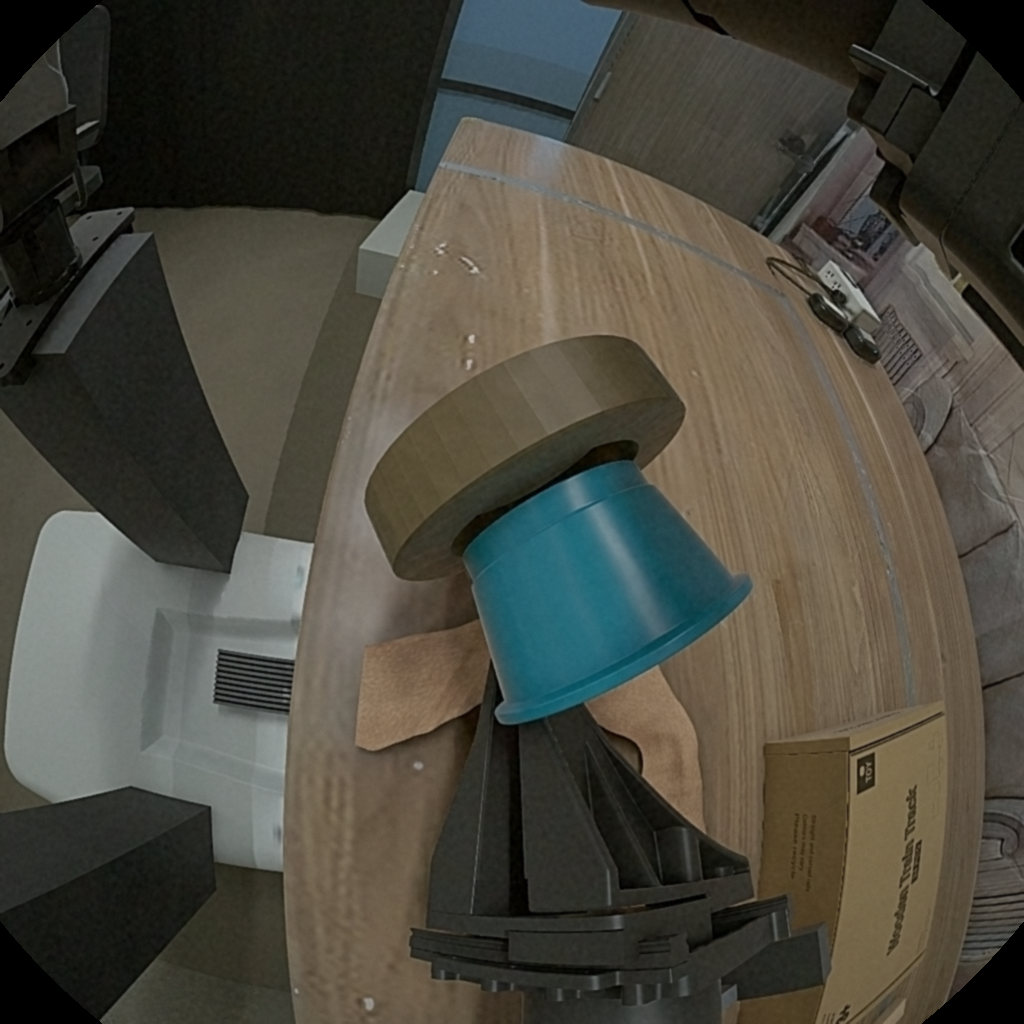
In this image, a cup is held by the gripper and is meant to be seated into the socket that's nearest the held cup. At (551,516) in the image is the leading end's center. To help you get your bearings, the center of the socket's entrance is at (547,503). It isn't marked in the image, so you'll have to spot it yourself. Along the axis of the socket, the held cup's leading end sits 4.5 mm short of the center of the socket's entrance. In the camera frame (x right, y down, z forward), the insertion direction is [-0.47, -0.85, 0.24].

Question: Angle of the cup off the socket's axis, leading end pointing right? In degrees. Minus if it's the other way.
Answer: +0.9
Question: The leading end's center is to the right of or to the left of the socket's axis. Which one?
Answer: Left
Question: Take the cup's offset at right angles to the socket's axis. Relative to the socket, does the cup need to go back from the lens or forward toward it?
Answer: Back from the lens, 3 mm.
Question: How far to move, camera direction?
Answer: 3 mm away from the camera.
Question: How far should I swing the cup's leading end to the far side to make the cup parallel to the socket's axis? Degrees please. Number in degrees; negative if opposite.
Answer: -1.2
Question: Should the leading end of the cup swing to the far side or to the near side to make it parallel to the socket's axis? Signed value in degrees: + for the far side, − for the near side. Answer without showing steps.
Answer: -1.2
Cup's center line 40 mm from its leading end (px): (622,645)
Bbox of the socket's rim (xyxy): [451, 439, 638, 556]
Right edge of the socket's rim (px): (638,450)
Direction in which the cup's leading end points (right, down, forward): [-0.45, -0.85, 0.26]
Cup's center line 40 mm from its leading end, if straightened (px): (624,643)
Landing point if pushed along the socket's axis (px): (544,502)
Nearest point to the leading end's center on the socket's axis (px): (555,516)
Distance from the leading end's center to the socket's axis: 3 mm
